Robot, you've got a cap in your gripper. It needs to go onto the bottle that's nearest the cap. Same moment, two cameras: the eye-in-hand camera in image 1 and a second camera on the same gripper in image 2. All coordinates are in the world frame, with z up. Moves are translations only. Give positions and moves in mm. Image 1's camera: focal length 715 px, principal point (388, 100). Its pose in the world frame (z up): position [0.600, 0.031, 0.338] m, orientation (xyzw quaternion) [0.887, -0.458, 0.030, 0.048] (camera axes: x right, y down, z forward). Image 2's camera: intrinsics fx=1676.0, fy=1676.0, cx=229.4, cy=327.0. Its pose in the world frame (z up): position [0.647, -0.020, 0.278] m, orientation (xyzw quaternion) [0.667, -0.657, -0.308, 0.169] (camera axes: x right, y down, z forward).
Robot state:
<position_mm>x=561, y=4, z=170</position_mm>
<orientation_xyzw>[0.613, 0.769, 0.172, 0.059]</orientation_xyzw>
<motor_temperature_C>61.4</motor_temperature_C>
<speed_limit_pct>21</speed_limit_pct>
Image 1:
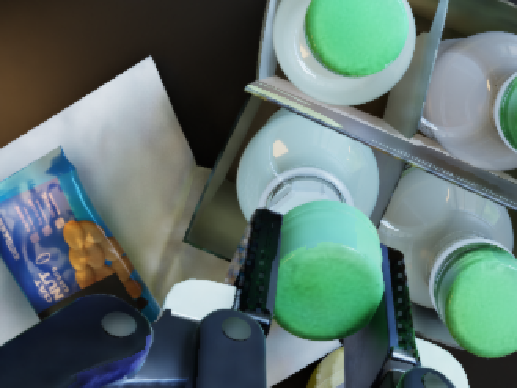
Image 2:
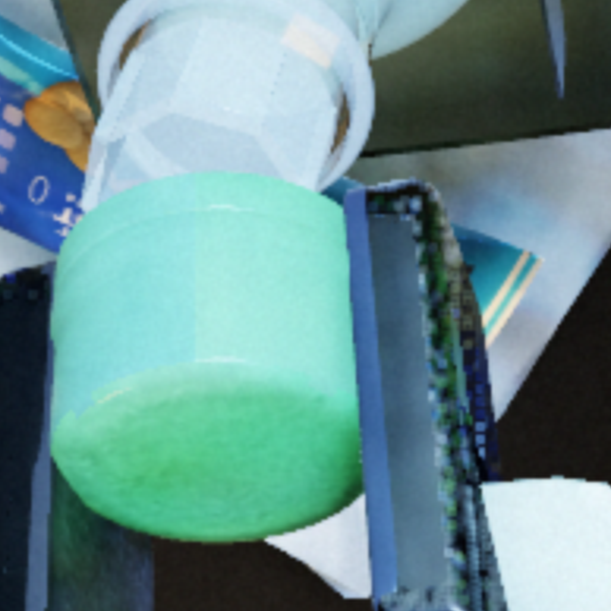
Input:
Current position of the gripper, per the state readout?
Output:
x=561, y=4, z=170
